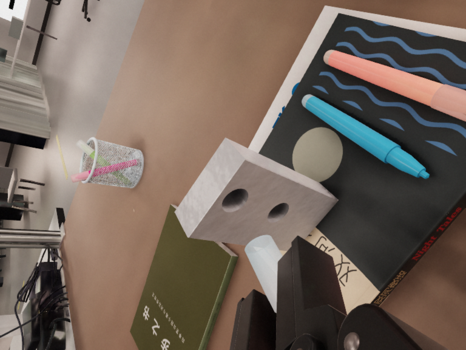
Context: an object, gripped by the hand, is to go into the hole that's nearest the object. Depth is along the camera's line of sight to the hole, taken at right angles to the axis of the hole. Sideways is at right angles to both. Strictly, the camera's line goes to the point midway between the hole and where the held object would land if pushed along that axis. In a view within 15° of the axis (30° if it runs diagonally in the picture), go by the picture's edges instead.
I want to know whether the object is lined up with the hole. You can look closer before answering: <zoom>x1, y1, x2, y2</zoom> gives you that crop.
<zoom>180, 160, 310, 290</zoom>
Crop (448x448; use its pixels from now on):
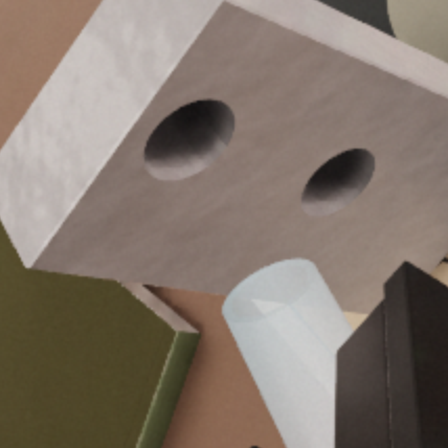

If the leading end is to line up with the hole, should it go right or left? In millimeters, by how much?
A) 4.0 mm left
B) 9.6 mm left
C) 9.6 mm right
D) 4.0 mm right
D

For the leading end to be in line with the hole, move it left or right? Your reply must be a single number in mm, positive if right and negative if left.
4.0

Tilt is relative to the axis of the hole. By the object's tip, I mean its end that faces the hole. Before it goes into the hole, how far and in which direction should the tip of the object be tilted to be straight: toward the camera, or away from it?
4° away from the camera

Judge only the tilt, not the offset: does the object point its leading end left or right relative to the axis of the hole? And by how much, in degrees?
right, 7°

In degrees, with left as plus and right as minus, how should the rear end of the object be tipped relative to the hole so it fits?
-7°

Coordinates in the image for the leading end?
(269, 291)

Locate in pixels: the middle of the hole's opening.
(190, 140)

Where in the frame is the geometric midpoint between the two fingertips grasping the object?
(351, 432)

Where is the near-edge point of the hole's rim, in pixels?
(170, 113)

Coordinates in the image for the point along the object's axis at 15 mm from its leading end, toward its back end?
(317, 380)

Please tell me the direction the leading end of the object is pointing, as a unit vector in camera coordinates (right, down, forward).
[-0.39, -0.68, 0.63]

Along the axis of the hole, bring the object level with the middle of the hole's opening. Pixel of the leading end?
(170, 154)

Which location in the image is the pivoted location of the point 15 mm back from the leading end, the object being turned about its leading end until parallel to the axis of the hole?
(327, 371)
